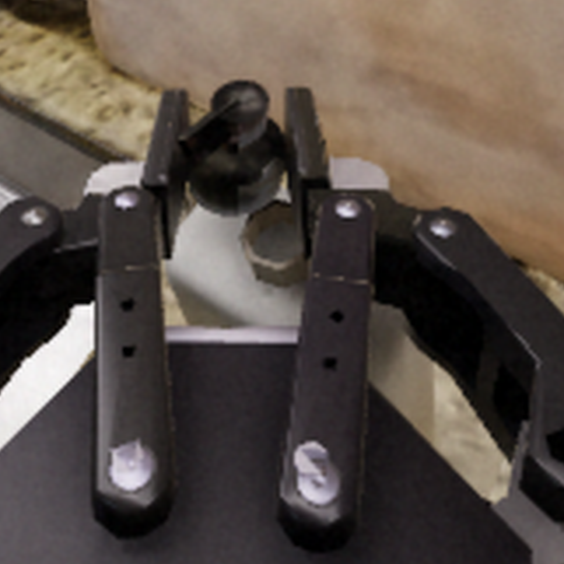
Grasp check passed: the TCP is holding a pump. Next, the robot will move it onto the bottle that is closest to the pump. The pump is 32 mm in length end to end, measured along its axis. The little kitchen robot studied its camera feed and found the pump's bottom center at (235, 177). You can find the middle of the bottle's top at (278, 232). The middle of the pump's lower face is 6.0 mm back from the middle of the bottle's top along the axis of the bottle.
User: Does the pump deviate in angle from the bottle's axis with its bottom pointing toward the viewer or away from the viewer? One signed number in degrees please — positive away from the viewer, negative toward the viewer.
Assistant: 3

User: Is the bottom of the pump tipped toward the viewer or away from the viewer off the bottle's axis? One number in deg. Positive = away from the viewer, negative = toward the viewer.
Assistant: 3

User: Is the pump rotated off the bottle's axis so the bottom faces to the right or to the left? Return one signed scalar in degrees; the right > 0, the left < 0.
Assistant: -11

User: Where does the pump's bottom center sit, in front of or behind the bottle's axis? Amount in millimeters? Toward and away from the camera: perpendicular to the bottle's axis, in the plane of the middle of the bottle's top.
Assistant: behind, 15.2 mm
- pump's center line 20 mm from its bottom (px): (238, 128)
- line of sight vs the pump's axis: 36 deg
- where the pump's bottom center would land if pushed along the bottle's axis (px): (239, 190)
